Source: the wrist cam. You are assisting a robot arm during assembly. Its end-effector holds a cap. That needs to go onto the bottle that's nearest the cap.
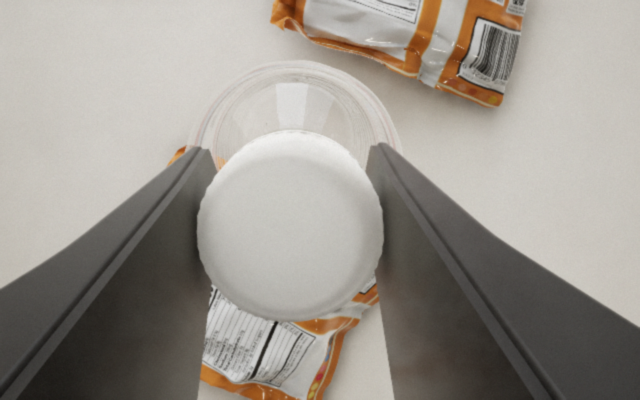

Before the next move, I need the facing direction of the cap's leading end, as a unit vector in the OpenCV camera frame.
[-0.04, -0.23, 0.97]
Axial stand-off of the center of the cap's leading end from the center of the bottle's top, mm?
Unclear when looking along the axis: roughly 21 to 33 mm. A look from the side would help.
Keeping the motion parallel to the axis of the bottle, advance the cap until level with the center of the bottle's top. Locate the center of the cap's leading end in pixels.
(294, 185)
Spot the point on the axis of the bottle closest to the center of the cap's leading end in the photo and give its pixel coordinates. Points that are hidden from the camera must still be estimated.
(291, 221)
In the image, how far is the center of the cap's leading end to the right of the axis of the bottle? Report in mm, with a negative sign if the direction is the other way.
0
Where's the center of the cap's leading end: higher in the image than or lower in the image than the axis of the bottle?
higher
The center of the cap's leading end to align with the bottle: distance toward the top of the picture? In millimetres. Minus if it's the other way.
-2
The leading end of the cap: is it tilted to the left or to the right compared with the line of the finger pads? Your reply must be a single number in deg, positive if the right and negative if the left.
0
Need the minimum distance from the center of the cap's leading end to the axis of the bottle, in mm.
2
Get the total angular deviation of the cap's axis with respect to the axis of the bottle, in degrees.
2
